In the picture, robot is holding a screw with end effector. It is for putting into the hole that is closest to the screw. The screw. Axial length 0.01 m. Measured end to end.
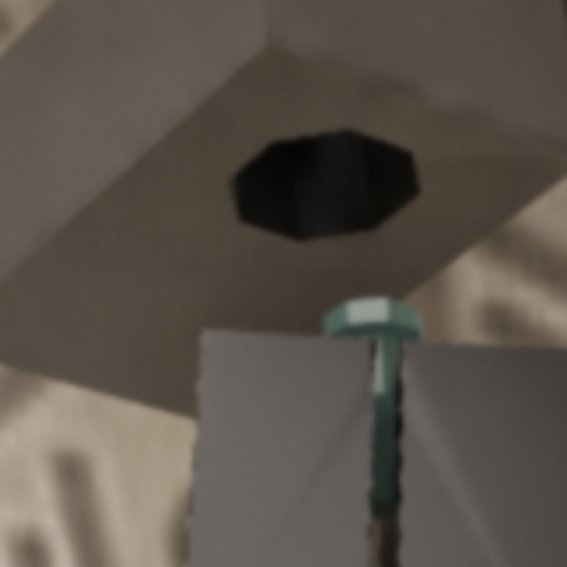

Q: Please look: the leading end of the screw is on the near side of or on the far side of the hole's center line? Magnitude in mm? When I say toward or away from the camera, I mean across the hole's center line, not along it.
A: 0 mm

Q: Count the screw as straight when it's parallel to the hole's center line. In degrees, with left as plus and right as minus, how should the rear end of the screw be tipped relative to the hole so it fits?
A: -3.8°

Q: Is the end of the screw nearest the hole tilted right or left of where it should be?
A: right

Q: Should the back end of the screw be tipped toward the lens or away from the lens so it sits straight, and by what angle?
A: Toward the lens, 4.9°

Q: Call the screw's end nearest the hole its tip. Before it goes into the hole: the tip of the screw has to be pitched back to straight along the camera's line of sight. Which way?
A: Away from the lens

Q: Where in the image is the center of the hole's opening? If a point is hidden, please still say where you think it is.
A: (324, 187)

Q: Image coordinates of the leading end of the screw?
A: (372, 312)

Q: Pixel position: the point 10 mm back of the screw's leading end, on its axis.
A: (382, 509)

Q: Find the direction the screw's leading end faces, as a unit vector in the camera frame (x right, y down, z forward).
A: [0.00, -0.87, 0.50]

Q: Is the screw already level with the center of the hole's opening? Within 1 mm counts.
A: no

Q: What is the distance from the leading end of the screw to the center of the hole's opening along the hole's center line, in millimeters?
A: 7

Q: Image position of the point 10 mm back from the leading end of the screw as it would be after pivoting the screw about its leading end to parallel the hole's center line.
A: (395, 500)

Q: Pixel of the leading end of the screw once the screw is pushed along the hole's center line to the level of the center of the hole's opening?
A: (357, 187)
